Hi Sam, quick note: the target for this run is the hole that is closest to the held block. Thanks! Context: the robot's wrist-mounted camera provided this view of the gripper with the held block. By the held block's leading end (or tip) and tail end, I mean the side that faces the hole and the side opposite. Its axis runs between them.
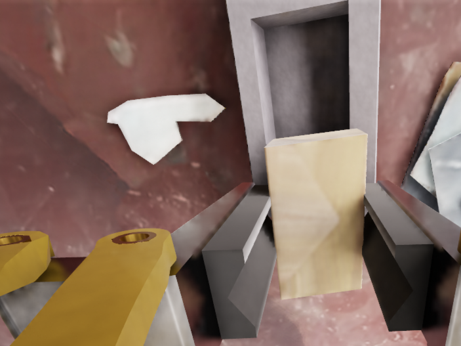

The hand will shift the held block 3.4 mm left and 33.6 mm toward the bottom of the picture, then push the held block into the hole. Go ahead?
No. That move goes the wrong way. Swing the held block's tail end 8° left, pivoting on its leading end. Move the held block 3.4 mm left and 33.6 mm toward the top of the picture. Then push it straight in.
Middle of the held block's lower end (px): (317,205)
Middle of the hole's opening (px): (305,105)
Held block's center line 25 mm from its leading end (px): (318,223)
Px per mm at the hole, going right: 2.8

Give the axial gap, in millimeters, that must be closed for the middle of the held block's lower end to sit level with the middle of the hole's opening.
Hard to tell when looking along the axis: about 0 to 10 mm. A look from the side would settle it.
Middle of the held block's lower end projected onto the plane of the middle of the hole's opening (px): (318,203)
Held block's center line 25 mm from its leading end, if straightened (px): (308,222)
